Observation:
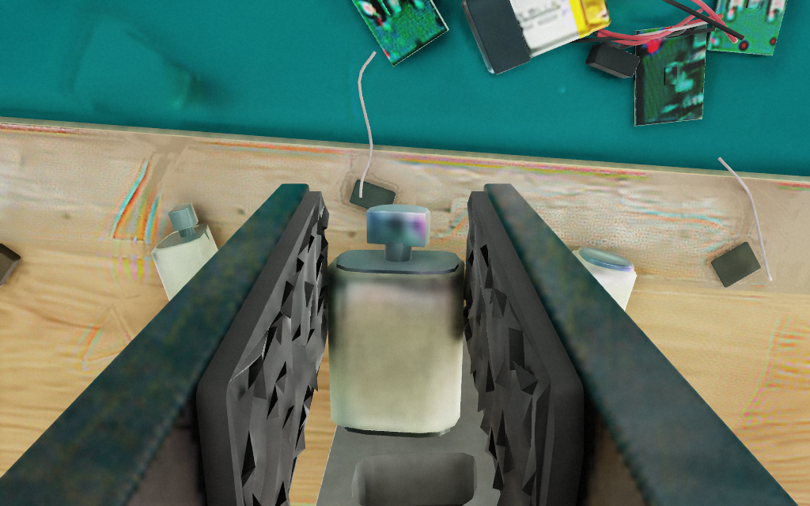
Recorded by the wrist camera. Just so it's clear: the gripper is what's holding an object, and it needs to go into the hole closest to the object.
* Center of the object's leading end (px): [396, 419]
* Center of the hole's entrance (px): [414, 479]
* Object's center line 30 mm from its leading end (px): [397, 233]
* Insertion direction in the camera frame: [0.05, 0.94, 0.33]
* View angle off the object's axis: 60 degrees
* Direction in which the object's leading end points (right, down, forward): [-0.01, 0.97, 0.26]
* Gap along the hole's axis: 15 mm
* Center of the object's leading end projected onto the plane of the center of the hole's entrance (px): [400, 496]
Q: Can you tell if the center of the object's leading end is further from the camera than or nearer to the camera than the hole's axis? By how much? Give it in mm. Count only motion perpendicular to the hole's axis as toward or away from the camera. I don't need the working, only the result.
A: Nearer, 4 mm
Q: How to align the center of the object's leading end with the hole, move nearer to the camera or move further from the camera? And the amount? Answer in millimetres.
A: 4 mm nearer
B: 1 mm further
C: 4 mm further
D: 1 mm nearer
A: C
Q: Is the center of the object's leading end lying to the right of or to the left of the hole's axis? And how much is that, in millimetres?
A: Left, 3 mm
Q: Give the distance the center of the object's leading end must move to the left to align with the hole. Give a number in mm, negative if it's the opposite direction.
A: -3
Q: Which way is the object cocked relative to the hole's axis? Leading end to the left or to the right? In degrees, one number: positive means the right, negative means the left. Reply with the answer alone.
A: -3
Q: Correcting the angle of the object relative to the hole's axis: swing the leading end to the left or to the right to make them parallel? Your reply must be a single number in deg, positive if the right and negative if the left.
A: +3
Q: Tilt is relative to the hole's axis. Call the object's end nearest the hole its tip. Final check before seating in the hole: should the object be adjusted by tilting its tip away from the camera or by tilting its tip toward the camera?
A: It should be adjusted by tilting its tip 4° away from the camera.
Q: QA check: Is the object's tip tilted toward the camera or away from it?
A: The tip is tilted 4° toward the camera.
